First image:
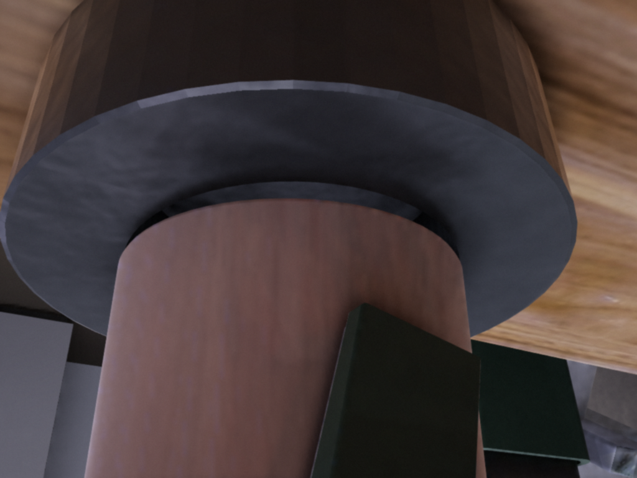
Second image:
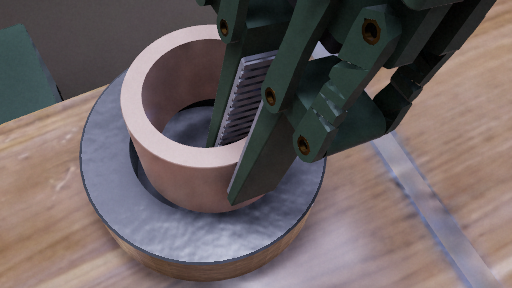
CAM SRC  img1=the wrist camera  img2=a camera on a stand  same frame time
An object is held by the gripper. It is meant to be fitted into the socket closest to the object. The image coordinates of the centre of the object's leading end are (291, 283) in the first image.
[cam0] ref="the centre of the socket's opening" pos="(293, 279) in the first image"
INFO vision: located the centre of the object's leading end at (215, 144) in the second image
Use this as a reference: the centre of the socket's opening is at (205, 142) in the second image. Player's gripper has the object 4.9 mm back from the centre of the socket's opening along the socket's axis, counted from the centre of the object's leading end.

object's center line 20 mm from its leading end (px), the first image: (290, 366)
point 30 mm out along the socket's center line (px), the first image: (292, 397)
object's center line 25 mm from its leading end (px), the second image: (212, 119)
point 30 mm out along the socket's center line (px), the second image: (202, 114)
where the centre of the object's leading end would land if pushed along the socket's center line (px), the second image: (215, 148)
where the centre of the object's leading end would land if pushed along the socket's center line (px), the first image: (292, 265)
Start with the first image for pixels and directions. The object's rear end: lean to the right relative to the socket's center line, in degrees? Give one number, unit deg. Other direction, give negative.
-1
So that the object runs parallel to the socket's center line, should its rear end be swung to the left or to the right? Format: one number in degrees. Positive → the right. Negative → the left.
1
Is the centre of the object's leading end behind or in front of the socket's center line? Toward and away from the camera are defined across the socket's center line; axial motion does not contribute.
in front
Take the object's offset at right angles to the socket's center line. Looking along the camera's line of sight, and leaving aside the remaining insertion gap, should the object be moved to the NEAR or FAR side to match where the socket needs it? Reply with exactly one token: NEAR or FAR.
FAR
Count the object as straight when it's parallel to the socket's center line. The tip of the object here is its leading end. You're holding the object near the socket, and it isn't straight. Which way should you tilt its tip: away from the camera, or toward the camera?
away
